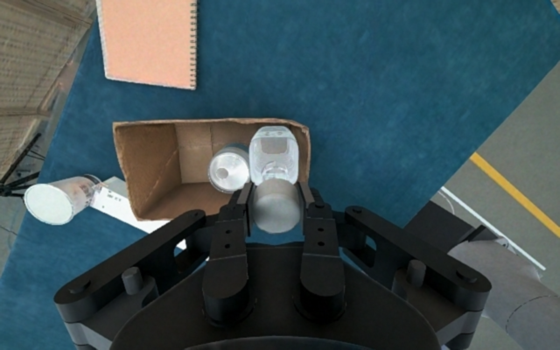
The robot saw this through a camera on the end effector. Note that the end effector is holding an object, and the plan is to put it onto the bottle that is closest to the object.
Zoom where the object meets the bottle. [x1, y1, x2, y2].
[220, 140, 320, 240]
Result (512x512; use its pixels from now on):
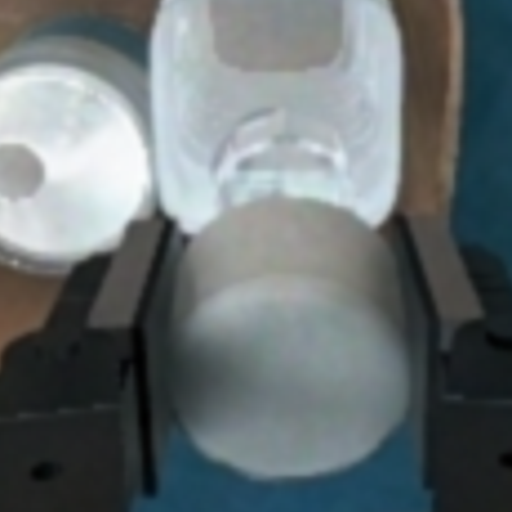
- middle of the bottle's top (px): x=286, y=204
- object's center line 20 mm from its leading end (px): x=288, y=386

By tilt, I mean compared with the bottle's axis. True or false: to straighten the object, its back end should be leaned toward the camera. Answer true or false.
true
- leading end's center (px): x=288, y=296
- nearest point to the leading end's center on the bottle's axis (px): x=288, y=312

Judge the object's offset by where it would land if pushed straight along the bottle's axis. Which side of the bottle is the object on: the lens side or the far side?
the lens side
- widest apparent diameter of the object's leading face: 230 px
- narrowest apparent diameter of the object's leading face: 193 px
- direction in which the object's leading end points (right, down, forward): [-0.01, -0.46, 0.89]
